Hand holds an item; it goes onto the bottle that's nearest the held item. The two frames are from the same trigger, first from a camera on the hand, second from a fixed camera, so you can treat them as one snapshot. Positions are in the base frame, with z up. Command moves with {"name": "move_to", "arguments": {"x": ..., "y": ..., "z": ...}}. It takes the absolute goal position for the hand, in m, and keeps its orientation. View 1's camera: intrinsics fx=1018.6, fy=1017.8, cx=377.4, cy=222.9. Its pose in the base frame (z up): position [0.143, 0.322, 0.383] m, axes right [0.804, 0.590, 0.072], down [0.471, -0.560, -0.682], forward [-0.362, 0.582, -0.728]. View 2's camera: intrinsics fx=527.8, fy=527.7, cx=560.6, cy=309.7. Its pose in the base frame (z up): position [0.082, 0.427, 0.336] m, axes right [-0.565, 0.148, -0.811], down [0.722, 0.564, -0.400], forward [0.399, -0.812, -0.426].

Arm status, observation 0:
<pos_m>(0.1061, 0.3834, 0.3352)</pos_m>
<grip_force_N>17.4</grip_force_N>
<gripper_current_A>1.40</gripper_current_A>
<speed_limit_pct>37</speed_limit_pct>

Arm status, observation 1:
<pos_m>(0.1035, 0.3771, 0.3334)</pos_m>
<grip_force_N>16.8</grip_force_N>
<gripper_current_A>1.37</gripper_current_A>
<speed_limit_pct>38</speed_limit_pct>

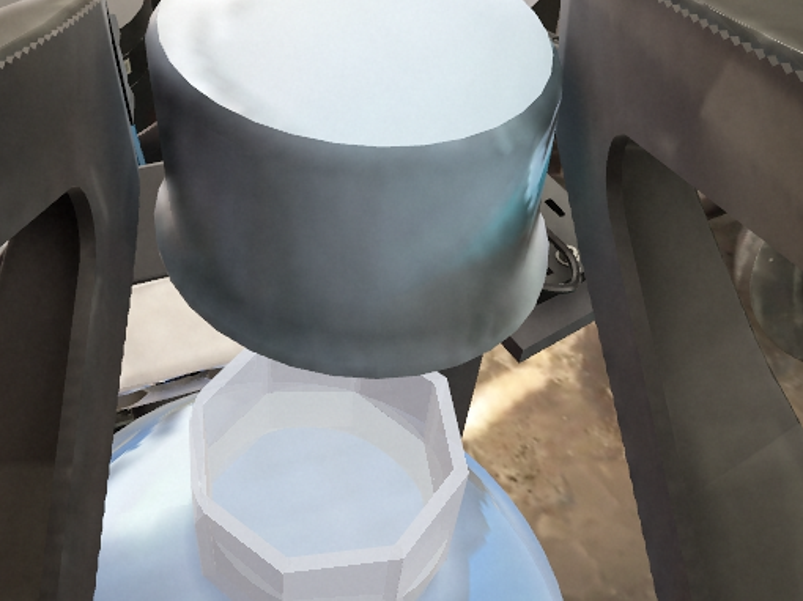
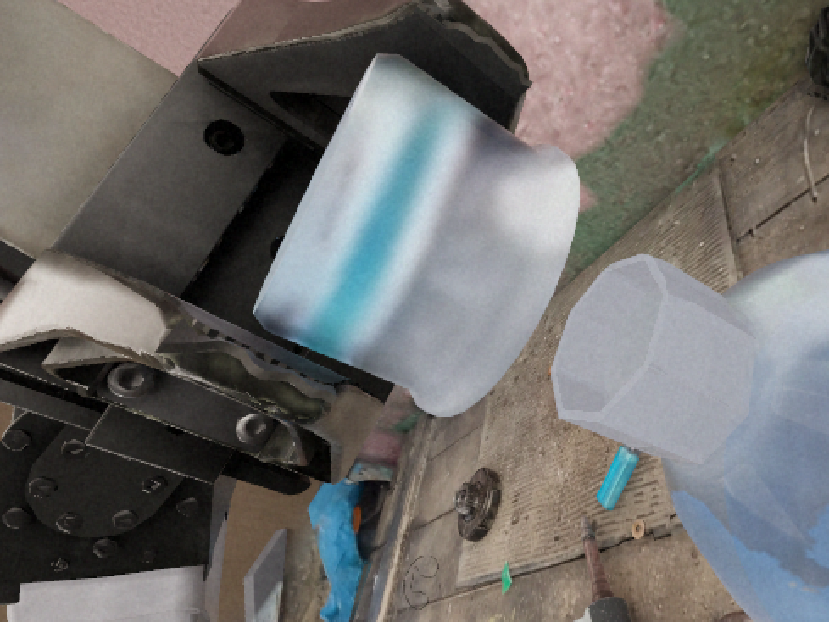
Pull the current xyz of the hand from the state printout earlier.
(0.1035, 0.3771, 0.3334)

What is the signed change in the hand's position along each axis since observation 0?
(-0.0026, -0.0063, -0.0018)

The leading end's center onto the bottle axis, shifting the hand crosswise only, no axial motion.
{"name": "move_to", "arguments": {"x": 0.1072, "y": 0.3704, "z": 0.3334}}
